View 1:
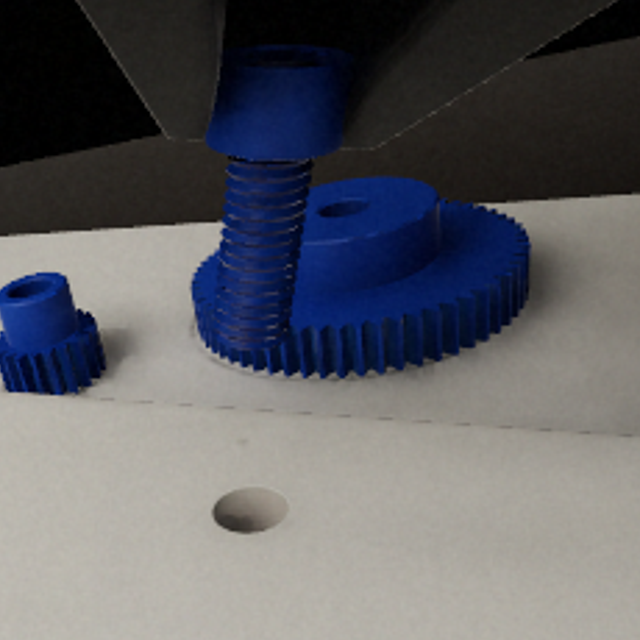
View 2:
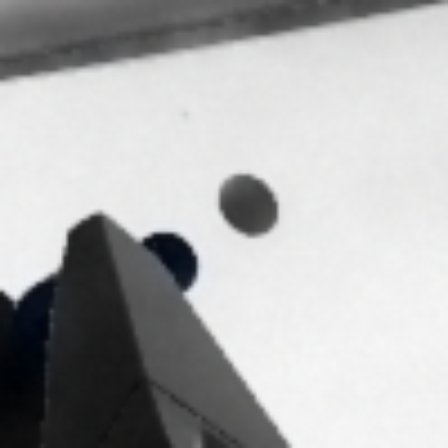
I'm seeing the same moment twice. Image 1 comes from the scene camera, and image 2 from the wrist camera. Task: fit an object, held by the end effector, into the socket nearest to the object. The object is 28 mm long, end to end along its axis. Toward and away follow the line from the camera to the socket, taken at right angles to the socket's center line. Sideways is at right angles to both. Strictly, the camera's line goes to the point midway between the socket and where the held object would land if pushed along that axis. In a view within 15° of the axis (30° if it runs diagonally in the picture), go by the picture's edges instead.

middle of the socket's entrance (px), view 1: (249, 508)
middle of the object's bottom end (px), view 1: (249, 333)
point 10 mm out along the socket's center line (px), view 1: (238, 442)
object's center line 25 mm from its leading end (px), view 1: (278, 92)
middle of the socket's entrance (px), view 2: (247, 205)
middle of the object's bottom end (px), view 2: (167, 263)
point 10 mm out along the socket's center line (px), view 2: (210, 232)
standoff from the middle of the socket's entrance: 23.9 mm
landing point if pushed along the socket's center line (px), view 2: (261, 193)
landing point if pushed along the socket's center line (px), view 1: (274, 504)

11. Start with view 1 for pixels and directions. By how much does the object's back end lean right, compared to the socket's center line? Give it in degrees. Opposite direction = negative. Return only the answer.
14
